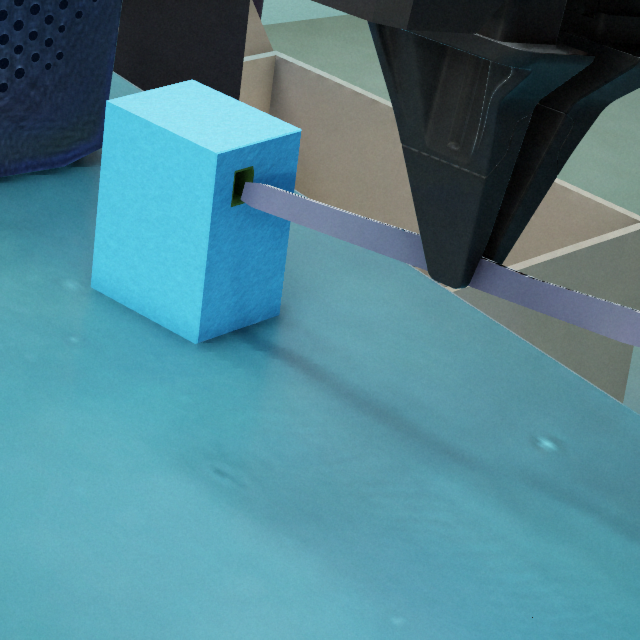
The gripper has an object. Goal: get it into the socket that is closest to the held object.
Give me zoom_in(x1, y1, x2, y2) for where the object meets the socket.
zoom_in(230, 140, 330, 240)
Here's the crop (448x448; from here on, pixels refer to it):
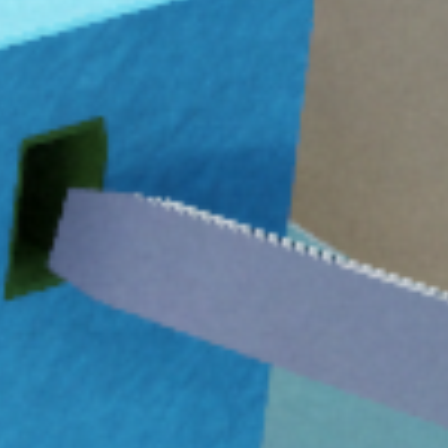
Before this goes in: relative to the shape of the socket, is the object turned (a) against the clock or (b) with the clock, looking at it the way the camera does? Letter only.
b
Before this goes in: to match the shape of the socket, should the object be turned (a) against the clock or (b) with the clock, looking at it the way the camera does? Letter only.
a
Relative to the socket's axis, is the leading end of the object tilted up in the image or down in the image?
Down
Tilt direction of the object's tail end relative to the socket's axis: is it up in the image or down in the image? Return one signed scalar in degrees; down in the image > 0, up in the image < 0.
-5
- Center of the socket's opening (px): [57, 207]
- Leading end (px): [78, 231]
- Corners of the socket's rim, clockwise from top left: [25, 147], [105, 124], [89, 266], [9, 290]
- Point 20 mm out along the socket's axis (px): [288, 319]
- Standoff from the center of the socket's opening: 2.5 mm
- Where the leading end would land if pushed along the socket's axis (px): [50, 217]
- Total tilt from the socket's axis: 5°
